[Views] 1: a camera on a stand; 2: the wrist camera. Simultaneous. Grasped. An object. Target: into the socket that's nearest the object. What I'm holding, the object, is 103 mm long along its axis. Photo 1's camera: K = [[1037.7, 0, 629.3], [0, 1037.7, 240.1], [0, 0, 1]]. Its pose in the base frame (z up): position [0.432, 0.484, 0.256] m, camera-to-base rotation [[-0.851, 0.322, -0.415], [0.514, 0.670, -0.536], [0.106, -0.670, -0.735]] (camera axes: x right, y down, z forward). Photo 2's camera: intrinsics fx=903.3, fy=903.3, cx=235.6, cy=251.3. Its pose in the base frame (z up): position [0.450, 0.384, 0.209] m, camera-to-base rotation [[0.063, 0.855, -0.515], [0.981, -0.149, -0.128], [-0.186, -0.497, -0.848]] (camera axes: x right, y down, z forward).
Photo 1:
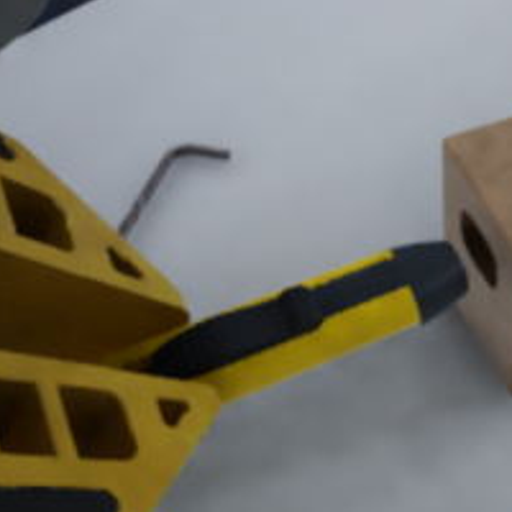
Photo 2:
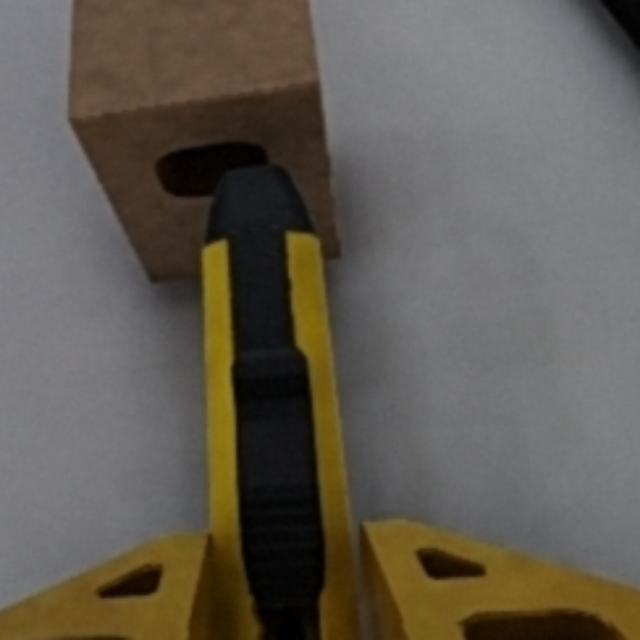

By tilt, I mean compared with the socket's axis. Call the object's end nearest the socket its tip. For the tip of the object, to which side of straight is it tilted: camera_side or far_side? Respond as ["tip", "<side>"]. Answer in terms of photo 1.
["tip", "camera_side"]
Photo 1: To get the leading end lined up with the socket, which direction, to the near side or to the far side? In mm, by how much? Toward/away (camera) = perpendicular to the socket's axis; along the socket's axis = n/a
Far side, 8.4 mm
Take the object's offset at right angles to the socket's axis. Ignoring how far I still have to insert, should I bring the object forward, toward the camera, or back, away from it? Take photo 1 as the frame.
I should bring it back.
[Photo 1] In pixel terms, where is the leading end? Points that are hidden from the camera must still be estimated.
[459, 265]
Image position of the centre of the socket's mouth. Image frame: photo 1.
[478, 249]
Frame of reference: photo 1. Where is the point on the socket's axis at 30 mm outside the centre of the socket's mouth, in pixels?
[321, 305]
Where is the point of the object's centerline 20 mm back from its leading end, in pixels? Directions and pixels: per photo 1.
[350, 309]
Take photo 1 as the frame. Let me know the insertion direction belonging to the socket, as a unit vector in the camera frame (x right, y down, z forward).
[0.85, -0.32, 0.42]
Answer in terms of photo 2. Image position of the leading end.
[256, 180]
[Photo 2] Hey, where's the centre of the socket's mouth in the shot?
[213, 170]
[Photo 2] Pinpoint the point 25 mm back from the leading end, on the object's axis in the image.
[270, 367]
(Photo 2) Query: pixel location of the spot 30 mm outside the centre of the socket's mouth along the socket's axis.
[225, 372]
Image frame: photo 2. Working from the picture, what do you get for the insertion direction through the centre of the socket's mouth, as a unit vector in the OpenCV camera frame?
[-0.06, -0.85, 0.52]
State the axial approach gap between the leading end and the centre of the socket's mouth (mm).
6.7 mm
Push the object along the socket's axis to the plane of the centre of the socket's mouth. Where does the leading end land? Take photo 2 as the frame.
[253, 138]
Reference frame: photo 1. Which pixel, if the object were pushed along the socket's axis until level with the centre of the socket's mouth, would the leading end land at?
[494, 253]
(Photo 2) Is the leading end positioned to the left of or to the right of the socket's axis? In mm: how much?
Right, 5.6 mm
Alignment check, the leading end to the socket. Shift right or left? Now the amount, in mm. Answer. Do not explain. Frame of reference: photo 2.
Left, 5.6 mm
